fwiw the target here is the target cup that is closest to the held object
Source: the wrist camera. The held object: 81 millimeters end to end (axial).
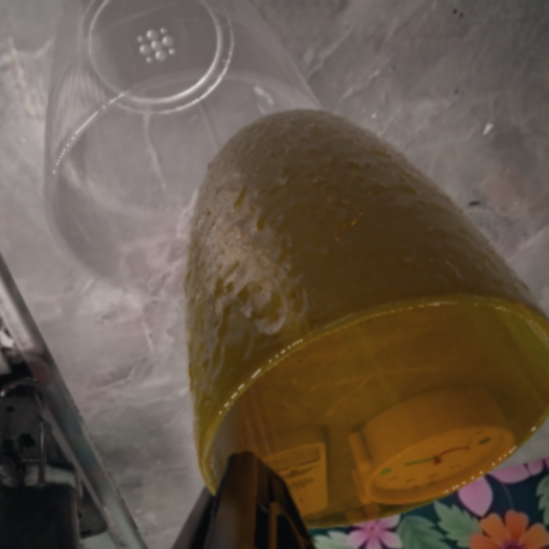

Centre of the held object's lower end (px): (289, 187)
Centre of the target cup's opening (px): (201, 203)
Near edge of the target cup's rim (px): (153, 89)
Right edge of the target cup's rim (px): (334, 157)
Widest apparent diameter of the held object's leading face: 180 px
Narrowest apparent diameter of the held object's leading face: 142 px
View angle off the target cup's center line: 44°
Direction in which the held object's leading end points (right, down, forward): [-0.22, -0.70, 0.68]
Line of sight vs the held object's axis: 38°
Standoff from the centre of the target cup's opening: 6.9 mm
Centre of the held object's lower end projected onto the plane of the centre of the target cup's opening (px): (283, 171)
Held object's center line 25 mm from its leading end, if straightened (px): (316, 253)
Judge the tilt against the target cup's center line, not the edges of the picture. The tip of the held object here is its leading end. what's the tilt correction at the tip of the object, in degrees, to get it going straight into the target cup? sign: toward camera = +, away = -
+7°
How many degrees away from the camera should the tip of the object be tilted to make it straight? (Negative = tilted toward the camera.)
-7°
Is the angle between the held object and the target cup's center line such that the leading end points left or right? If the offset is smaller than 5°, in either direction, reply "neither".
neither
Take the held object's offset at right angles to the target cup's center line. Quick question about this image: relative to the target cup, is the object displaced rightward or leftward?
It's displaced rightward.
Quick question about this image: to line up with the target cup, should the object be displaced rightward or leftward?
It should be displaced leftward.
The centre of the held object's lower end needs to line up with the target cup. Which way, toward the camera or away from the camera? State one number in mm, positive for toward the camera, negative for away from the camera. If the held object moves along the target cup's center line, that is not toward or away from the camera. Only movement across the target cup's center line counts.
-1.4
